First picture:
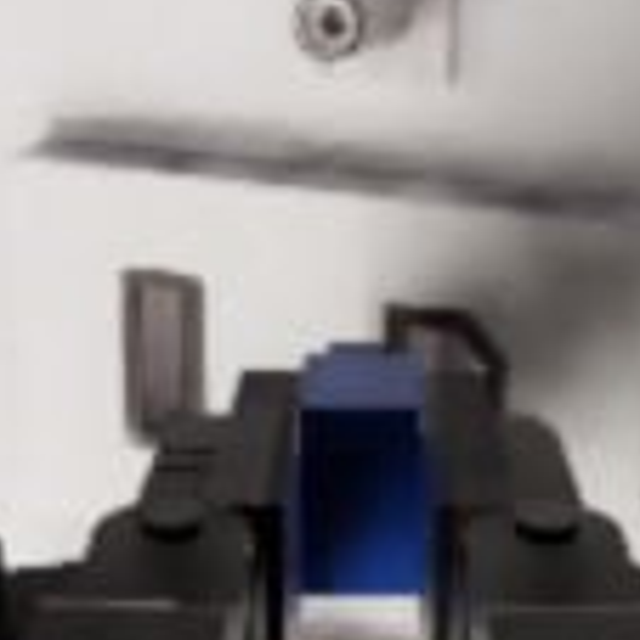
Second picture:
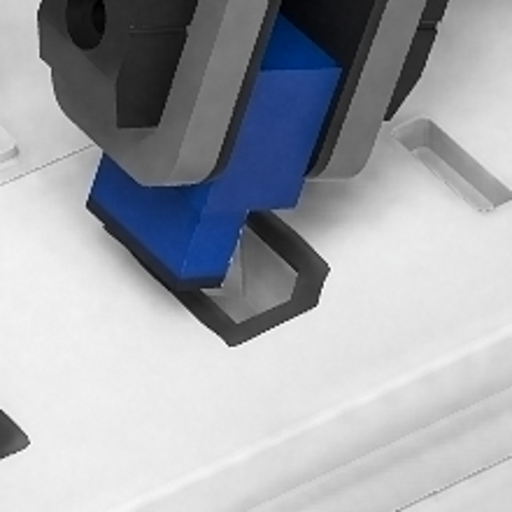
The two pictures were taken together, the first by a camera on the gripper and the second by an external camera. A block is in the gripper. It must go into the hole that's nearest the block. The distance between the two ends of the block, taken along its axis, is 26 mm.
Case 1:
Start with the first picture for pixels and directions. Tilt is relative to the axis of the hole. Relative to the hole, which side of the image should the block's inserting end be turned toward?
Right
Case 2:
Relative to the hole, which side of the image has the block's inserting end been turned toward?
Left
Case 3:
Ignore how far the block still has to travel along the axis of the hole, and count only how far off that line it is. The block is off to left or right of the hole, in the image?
Left
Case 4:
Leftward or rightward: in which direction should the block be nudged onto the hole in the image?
Rightward
